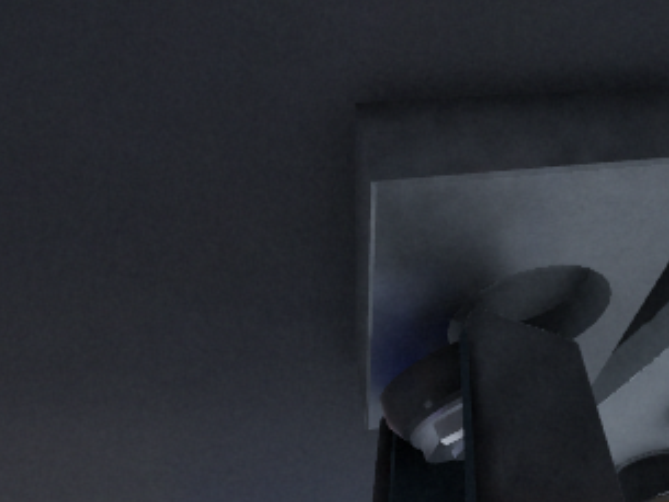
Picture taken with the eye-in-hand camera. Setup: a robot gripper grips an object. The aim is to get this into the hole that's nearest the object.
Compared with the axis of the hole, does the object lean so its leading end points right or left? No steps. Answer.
Left

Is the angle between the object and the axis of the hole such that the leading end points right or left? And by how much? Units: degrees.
10° left

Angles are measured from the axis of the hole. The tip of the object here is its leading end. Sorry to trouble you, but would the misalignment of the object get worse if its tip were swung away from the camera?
No

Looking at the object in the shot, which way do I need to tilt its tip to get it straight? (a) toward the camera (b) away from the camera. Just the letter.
b

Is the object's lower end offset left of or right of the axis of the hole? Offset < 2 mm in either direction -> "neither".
Left

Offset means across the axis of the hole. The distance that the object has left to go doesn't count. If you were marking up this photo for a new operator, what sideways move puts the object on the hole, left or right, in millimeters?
Right, 19 mm

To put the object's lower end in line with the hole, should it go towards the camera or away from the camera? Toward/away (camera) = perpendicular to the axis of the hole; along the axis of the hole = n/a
Towards

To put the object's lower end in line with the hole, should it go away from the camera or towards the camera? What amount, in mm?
4 mm towards
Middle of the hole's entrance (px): (529, 318)
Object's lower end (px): (448, 374)
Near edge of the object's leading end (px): (437, 349)
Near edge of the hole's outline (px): (521, 271)
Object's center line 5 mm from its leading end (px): (459, 396)
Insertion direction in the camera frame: [-0.20, -0.73, 0.66]
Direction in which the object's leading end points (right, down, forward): [-0.39, -0.74, 0.54]
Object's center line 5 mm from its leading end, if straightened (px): (454, 397)
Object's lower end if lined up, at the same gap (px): (536, 336)
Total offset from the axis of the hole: 19 mm
